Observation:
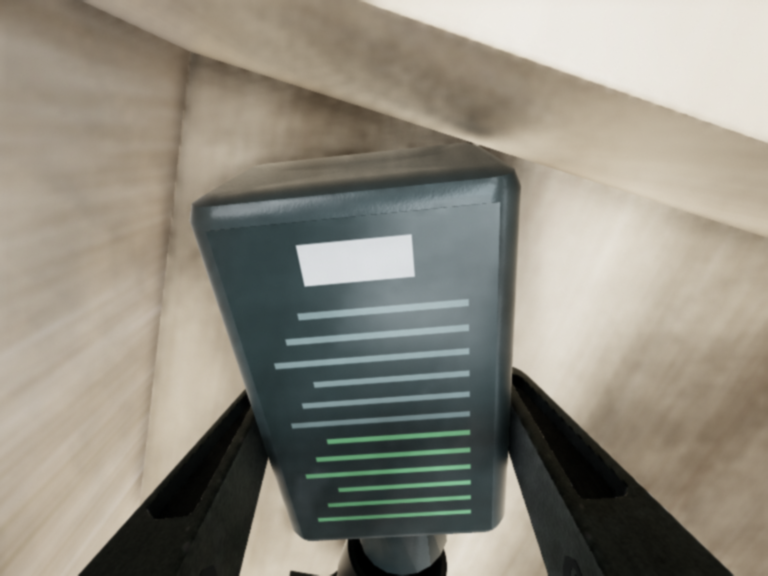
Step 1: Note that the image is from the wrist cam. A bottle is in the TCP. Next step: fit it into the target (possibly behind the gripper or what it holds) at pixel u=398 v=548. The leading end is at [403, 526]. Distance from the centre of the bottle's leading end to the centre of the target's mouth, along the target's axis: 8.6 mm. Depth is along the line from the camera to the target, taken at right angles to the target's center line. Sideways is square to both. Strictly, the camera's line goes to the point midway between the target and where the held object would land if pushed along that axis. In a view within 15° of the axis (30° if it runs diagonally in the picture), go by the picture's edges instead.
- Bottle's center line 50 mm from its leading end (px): [389, 419]
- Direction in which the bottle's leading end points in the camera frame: [0.10, 0.89, 0.45]
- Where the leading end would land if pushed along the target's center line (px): [396, 543]

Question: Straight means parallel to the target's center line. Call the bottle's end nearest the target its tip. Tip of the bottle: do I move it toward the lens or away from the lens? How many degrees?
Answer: Toward the lens, 15°

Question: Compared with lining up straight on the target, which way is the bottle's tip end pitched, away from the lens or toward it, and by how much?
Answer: Away from the lens, 15°

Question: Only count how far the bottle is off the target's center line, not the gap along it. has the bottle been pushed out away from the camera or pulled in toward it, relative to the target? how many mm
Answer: pushed out away from the camera, 1.3 mm

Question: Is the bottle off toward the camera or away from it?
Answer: away
